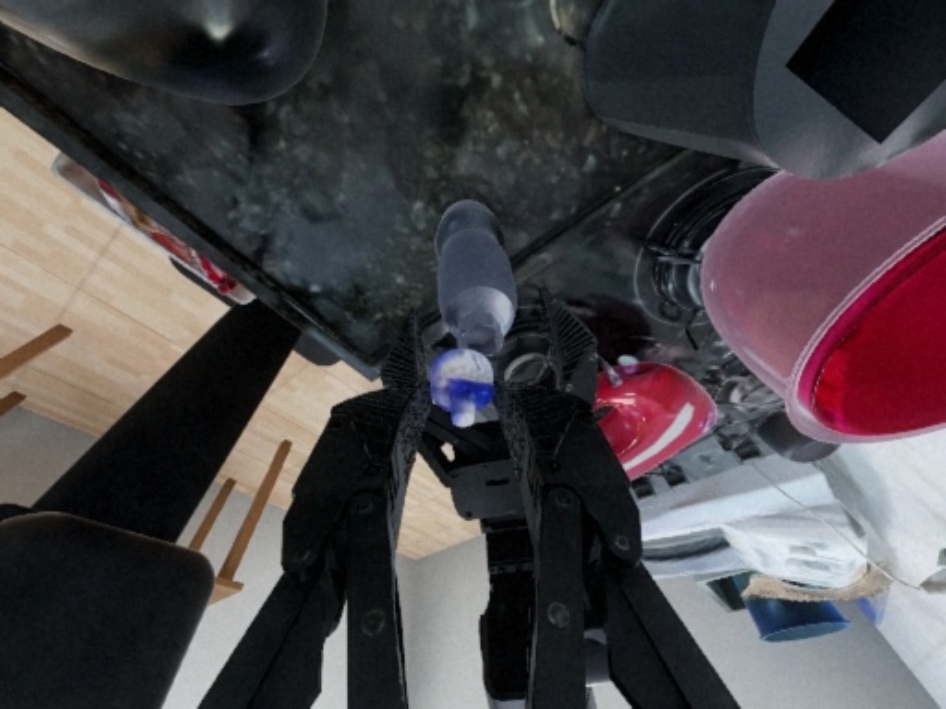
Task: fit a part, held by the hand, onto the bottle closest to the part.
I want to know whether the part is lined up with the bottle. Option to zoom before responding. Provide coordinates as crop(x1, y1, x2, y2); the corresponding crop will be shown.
crop(360, 290, 550, 480)
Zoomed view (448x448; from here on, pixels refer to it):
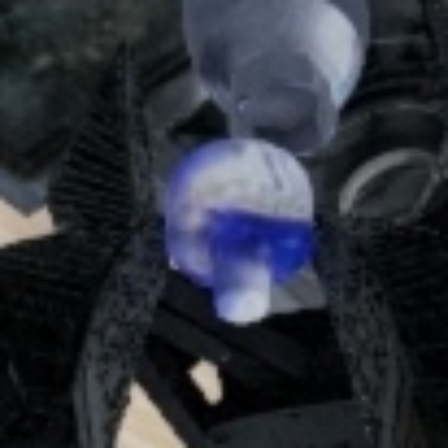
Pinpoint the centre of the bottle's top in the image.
[282, 123]
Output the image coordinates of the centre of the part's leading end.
[239, 193]
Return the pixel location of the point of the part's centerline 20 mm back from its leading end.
[240, 262]
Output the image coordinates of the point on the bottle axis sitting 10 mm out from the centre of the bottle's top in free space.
[285, 150]
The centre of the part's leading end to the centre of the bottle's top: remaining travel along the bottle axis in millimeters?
18.3 mm
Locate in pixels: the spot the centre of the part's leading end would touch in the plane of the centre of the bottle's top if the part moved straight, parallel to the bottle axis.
[236, 139]
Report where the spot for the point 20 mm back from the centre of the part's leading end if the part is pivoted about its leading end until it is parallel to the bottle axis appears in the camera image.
[242, 263]
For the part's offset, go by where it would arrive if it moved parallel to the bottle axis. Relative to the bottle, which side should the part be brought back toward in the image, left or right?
Right
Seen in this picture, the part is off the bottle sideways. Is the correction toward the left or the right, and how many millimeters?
Toward the right, 10.6 mm
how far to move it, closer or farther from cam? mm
closer, 3.7 mm
